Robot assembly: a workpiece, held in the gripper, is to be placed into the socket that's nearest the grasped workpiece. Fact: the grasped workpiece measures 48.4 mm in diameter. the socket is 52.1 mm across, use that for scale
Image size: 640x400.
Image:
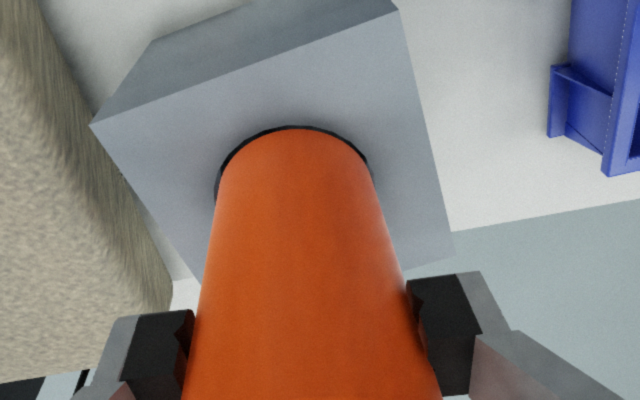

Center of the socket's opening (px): (296, 198)
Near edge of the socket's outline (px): (291, 124)
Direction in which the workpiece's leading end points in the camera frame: [-0.08, -0.56, 0.83]

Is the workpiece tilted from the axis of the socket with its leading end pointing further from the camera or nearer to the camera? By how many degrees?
Further, 1°
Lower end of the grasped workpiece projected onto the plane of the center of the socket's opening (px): (296, 191)
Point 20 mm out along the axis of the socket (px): (298, 237)
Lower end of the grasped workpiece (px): (296, 197)
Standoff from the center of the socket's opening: 0.0036 m

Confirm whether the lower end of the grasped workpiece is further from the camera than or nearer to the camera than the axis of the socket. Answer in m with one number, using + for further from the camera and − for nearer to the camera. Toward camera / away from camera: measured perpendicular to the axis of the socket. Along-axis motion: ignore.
-0.0027

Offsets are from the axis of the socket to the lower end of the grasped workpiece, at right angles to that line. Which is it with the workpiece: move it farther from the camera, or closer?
Move it farther from the camera, 2.7 mm.
